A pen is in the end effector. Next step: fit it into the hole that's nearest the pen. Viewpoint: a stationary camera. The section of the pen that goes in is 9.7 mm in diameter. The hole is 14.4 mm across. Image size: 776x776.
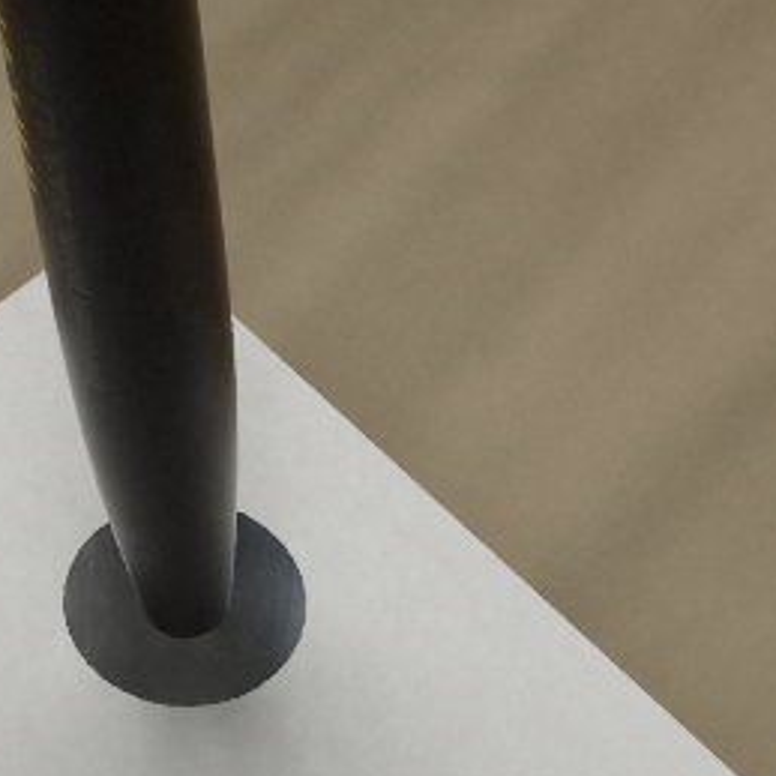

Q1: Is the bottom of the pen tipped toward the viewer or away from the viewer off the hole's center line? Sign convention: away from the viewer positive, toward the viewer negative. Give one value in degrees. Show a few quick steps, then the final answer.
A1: If it were straight, the pen would be seen about 32° from end-on
It's seen about 30° from end-on
Its tail end leans 32 - 30 = 2° toward the viewer, so its bottom points away from the viewer
Answer: +2
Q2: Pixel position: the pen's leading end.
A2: (186, 600)
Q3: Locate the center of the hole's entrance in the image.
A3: (184, 602)
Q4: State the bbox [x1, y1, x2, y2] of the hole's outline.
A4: [62, 499, 306, 707]
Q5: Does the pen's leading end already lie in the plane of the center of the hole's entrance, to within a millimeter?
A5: Yes
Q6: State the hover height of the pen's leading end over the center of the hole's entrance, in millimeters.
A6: 0.3 mm
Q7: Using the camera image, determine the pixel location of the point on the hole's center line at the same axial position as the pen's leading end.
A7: (185, 599)
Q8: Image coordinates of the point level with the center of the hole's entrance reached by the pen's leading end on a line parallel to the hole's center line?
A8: (186, 603)
